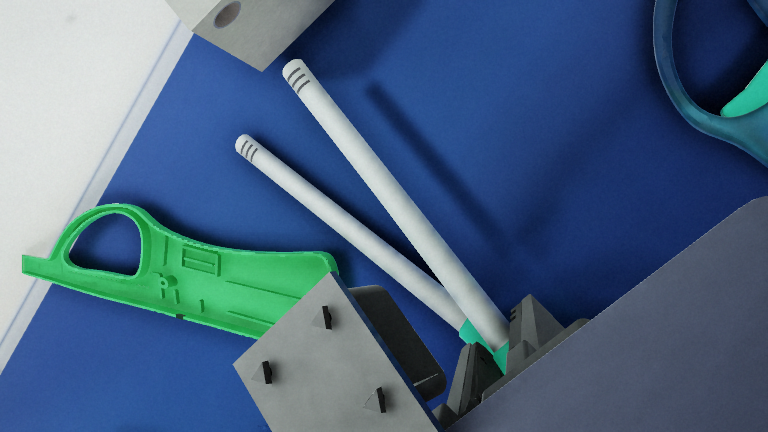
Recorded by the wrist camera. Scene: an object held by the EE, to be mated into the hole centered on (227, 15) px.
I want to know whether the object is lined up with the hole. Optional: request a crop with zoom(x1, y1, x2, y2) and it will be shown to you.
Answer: zoom(160, 0, 360, 200)
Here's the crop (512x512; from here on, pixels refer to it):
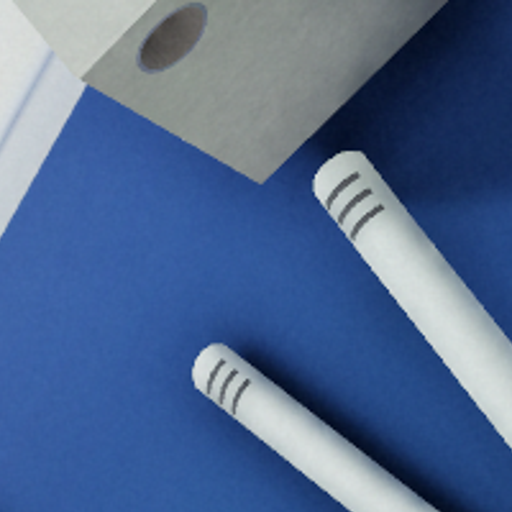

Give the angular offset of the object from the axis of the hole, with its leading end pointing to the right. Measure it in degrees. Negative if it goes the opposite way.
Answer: 1

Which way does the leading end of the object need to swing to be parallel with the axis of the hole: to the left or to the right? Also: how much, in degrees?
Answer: Left, 1 degree

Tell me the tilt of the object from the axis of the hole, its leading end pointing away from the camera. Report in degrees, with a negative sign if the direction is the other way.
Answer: 1

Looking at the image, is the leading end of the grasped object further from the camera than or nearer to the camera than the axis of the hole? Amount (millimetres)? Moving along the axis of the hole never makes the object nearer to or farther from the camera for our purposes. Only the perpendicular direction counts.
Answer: Further, 19.8 mm
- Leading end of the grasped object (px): (334, 168)
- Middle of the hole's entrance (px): (173, 38)
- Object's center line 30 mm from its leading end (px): (480, 344)
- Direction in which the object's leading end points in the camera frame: [-0.62, -0.76, 0.21]
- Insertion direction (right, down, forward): [-0.63, -0.75, 0.19]
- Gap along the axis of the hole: 15.4 mm
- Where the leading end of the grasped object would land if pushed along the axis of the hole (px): (260, 81)
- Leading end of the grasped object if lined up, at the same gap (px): (252, 133)
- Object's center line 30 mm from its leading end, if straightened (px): (482, 343)
